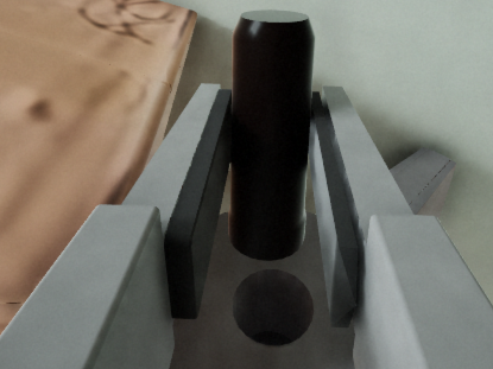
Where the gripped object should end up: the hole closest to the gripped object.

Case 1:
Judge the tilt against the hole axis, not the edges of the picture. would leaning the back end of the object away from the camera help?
no

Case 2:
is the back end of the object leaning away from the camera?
yes

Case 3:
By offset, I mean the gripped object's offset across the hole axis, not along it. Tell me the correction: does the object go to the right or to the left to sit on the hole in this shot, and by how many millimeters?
To the right, 2 millimeters

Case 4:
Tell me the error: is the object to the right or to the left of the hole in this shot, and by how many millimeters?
To the left, 2 millimeters
